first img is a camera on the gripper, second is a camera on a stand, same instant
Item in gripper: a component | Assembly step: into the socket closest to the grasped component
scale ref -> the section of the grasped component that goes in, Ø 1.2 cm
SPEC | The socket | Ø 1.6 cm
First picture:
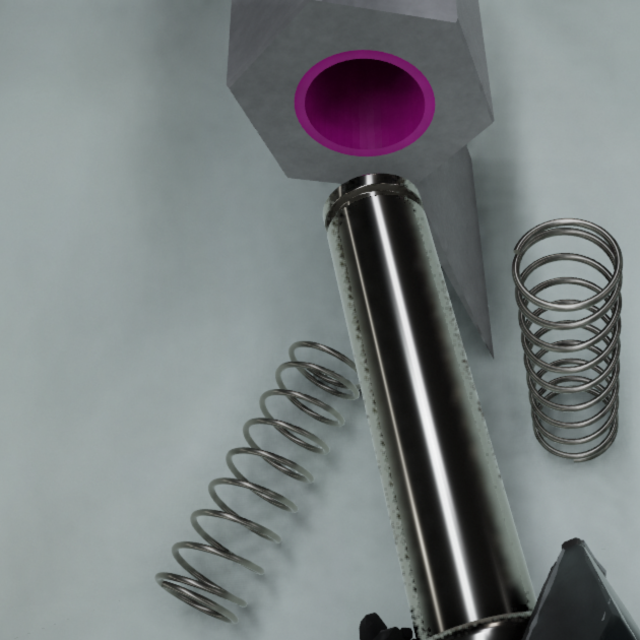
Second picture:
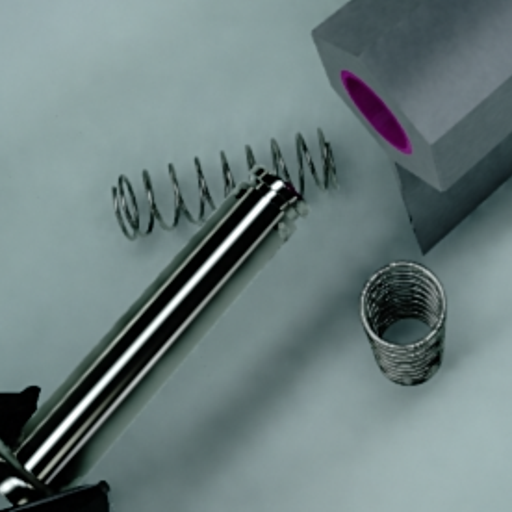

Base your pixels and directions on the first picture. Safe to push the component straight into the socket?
No. Swing the component's tail end 9.2° to the left, pivoting on its leading end. Shift the component 3.5 mm further from the camera. Then slide it straight in.
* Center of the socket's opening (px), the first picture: [365, 106]
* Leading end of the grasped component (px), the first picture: [371, 204]
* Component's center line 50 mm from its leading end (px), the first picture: [470, 596]
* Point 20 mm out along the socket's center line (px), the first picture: [369, 221]
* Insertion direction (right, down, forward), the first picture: [-0.09, -0.86, 0.50]
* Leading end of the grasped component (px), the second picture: [285, 186]
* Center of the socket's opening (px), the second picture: [375, 112]
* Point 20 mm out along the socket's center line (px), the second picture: [286, 187]
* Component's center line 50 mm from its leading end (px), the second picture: [61, 443]
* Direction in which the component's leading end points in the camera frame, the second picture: [0.63, -0.72, 0.29]
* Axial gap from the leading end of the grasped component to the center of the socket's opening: 20.4 mm
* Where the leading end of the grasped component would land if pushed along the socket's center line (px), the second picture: [378, 108]
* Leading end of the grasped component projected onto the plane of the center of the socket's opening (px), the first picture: [366, 86]
